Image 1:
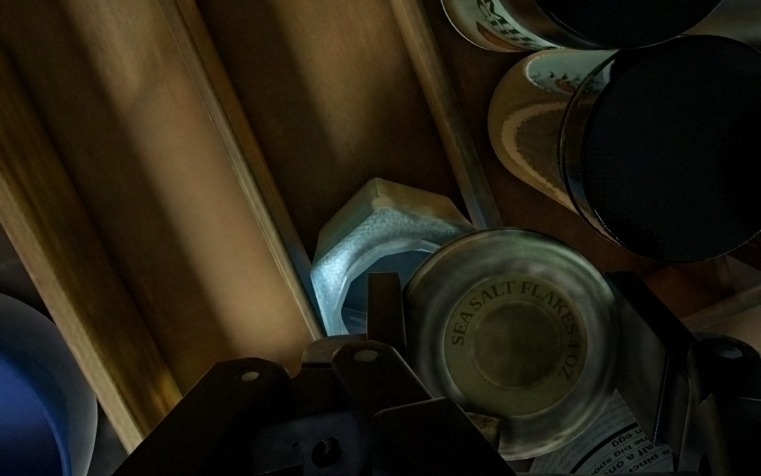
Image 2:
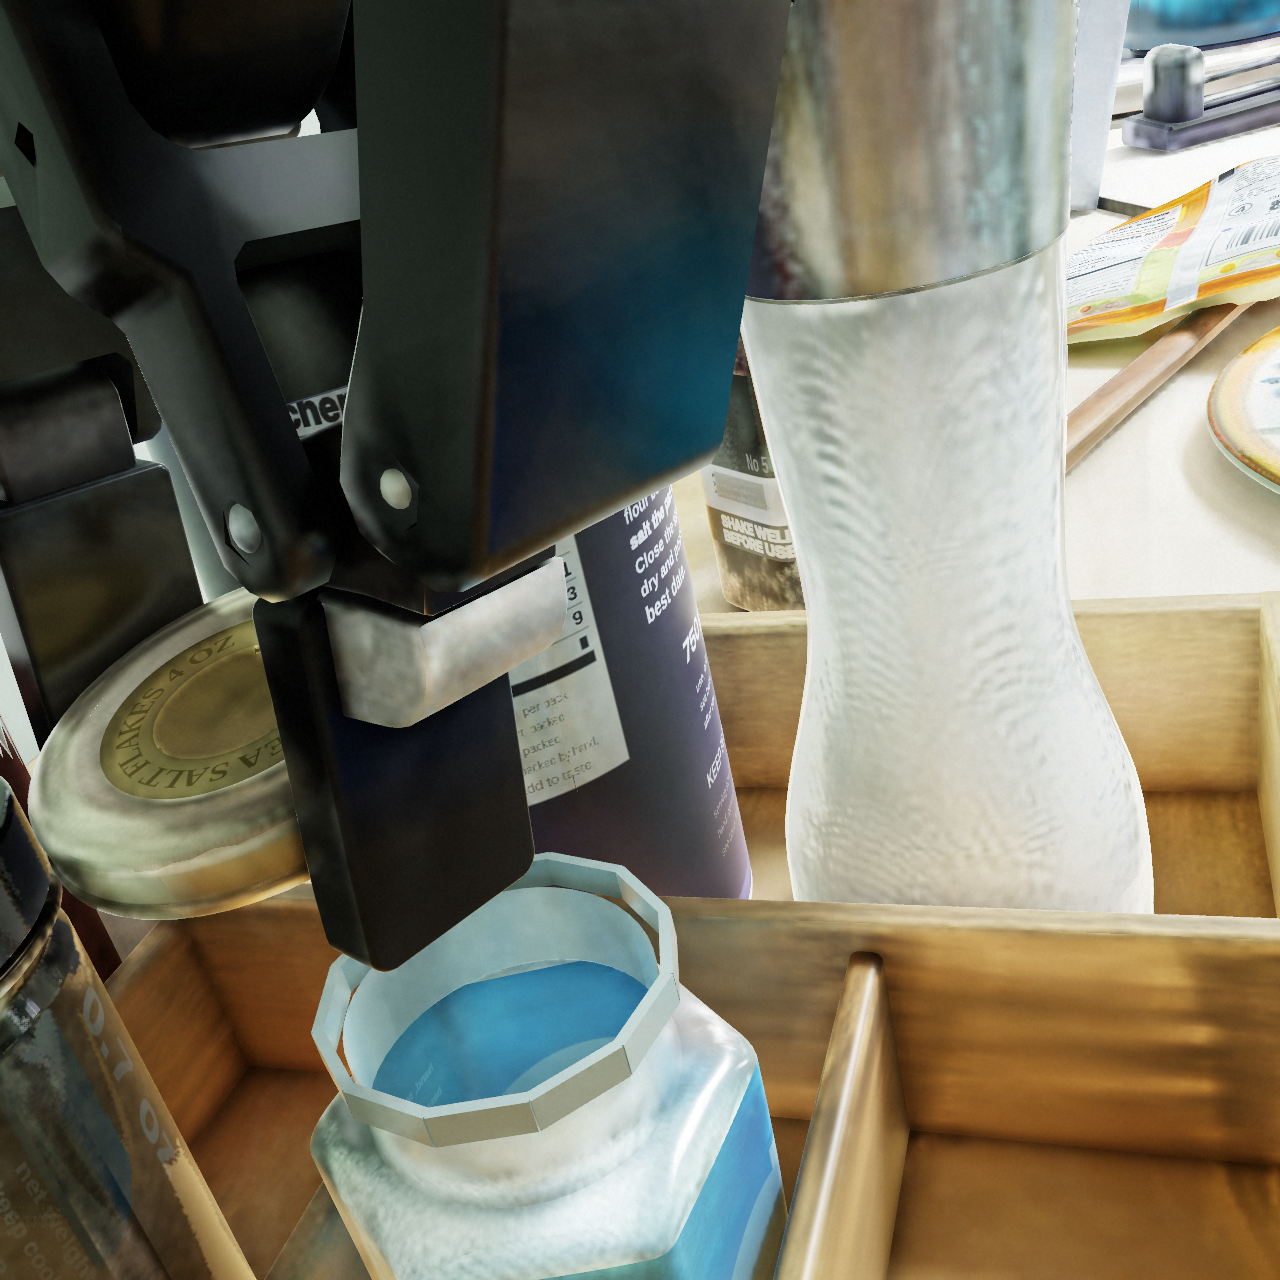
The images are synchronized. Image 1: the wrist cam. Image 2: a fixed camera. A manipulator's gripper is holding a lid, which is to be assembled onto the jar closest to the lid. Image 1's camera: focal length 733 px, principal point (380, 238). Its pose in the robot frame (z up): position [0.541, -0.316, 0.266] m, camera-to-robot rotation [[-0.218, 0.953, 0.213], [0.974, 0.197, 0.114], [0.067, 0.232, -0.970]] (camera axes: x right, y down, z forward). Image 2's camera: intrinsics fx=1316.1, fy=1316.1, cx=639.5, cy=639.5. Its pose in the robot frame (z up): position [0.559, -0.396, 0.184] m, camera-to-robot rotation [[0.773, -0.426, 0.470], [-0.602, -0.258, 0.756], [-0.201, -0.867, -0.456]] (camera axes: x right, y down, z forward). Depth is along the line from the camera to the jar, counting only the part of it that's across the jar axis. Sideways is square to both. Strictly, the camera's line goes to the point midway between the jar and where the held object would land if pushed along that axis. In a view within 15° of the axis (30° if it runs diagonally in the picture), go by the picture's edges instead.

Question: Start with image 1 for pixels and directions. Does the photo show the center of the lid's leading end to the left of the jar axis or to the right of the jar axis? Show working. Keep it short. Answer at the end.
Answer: Leading end at (504, 341), jar at (414, 322)
Gap along the axis ≈ 31.9 mm
Pushed straight on, it lands at (476, 296)
Its miss has a component of 67.2 px to the right
Scale that way ≈ 3.82 px/mm
Offset = 67.2 / 3.82 = 17.6 mm
So: Right
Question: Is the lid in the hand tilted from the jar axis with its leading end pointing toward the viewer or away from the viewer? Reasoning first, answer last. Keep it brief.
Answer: Leading end at (504, 341)
10 mm back along its center line: (514, 351)
If it were straight, that would be at (515, 358)
The difference has a component of 6.8 px toward the viewer
At about 4.46 px/mm, that's 6.8 / 4.46 = 1.5 mm
Its back end leans asin(1.5 / 10) = 9° that way, so its leading end points away from the viewer
So: Away
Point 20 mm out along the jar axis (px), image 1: (423, 351)
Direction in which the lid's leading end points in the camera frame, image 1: [-0.04, -0.08, 1.00]
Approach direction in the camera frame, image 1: [-0.07, -0.23, 0.97]
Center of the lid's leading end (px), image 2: (274, 741)
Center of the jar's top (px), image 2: (494, 969)
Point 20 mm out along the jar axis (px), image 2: (447, 830)
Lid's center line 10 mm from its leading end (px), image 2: (232, 671)
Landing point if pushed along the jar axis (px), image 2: (361, 963)
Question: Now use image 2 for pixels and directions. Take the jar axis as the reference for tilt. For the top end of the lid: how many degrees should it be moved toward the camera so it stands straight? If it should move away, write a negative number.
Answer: -6°
